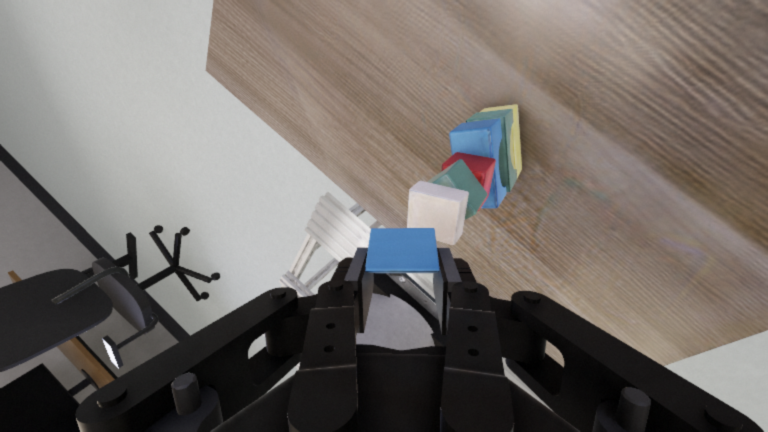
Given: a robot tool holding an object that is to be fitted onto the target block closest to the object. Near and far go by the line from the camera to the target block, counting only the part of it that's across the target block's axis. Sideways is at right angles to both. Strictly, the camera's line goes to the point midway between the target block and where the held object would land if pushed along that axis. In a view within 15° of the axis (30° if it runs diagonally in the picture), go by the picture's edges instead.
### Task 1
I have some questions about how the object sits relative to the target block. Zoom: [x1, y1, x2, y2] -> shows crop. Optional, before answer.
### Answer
[310, 160, 480, 330]
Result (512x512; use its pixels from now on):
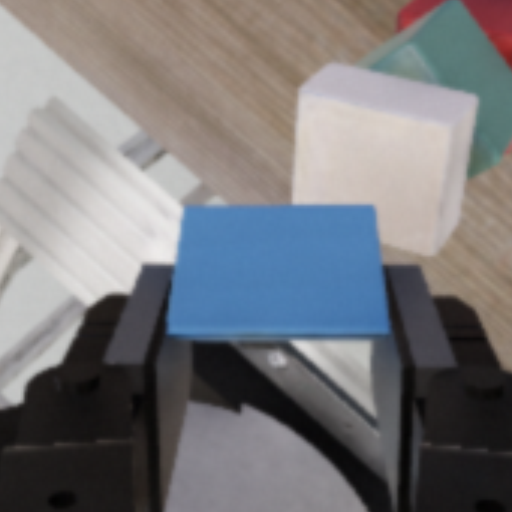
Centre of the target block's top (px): [365, 174]
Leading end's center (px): [280, 271]
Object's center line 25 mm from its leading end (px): [279, 385]
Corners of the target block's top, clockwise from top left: [295, 87], [454, 125], [434, 261], [288, 217]
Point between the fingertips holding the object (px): [280, 339]
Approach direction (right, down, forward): [0.49, -0.43, 0.76]
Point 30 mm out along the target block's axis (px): [296, 253]
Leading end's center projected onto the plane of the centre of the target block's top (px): [366, 173]
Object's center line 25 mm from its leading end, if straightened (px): [202, 360]

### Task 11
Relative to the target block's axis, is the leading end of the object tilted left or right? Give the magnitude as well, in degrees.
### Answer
Left, 24°

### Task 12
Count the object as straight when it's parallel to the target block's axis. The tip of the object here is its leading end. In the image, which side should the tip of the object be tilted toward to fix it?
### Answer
Right

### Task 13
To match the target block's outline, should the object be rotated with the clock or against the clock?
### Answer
with

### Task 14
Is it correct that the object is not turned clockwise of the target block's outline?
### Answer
Yes

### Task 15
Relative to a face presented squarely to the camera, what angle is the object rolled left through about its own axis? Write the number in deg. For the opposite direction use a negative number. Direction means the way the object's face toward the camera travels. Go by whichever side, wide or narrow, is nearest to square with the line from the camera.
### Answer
2
